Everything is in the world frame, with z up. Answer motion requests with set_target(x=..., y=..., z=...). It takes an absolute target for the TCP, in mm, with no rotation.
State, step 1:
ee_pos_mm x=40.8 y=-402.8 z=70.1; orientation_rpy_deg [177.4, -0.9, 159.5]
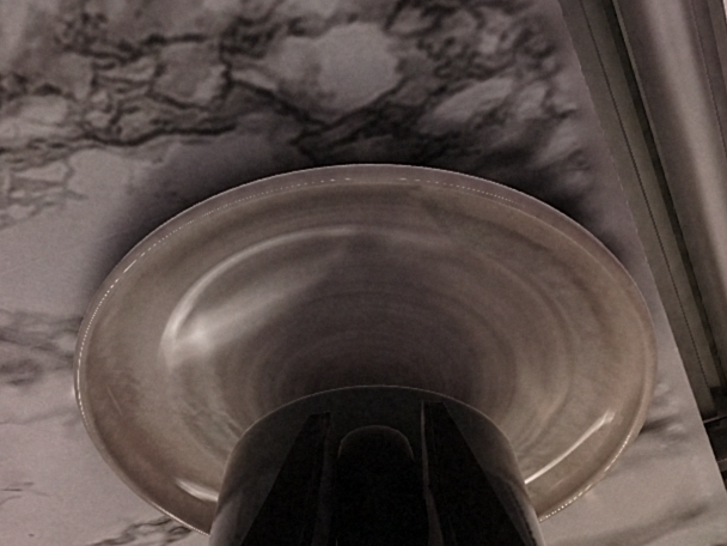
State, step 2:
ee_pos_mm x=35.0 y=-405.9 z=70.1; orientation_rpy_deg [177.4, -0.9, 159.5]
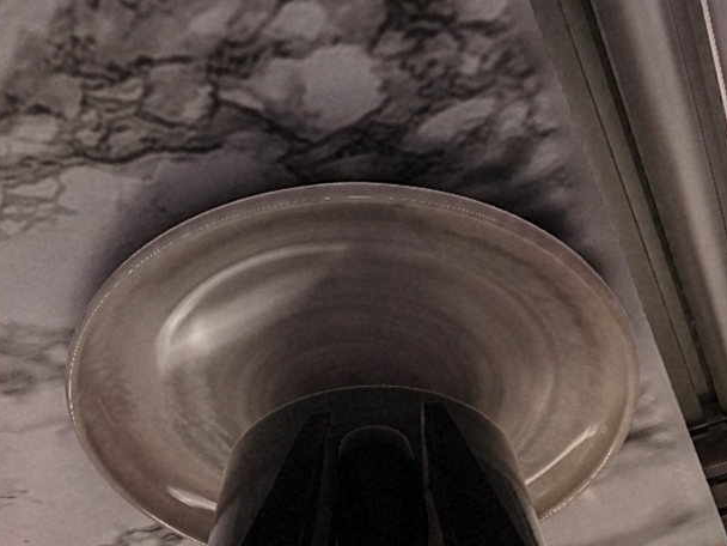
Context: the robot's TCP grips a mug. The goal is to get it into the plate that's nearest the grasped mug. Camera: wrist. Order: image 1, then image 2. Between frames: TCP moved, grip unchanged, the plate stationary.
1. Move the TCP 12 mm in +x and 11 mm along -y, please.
set_target(x=47.0, y=-416.9, z=70.1)
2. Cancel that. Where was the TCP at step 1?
x=40.8 y=-402.8 z=70.1
